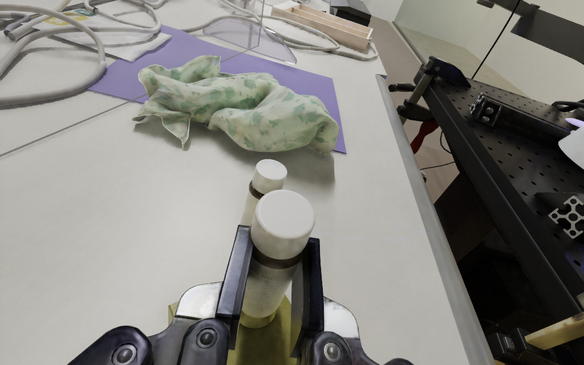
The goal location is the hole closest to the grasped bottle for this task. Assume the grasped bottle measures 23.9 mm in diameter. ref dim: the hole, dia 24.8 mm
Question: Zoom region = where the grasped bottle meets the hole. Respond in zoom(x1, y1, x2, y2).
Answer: zoom(140, 165, 340, 365)
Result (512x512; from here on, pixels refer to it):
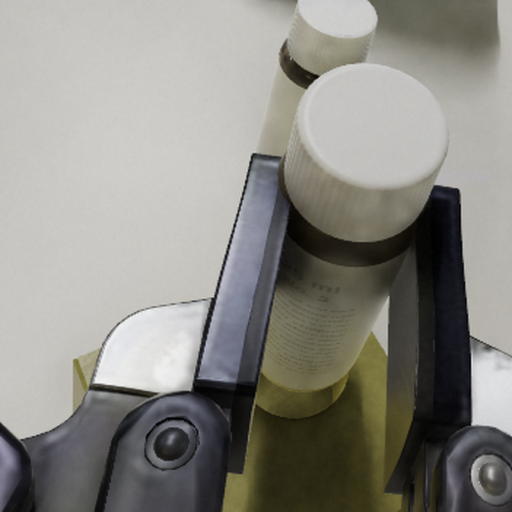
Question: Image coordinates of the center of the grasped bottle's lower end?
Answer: (304, 335)
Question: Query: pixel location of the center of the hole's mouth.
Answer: (293, 358)
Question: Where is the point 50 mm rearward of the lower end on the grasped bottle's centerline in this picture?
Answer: (341, 221)
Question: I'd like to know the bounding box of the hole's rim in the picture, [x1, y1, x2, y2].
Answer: [235, 305, 349, 418]
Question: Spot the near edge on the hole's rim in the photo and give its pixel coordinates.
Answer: (271, 413)
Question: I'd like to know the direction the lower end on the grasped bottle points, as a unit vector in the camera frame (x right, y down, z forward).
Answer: [-0.21, 0.65, 0.73]
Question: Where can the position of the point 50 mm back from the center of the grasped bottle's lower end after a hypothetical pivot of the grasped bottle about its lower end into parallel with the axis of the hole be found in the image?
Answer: (362, 191)
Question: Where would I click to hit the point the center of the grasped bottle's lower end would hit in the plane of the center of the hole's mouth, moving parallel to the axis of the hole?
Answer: (295, 356)
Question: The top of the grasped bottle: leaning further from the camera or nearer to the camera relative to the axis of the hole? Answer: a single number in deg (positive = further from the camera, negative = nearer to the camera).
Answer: -8
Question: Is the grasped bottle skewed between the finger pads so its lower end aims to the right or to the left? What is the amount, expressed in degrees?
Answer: left, 1 degree
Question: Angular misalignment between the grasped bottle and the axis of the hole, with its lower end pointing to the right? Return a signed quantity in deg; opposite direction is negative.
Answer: 1
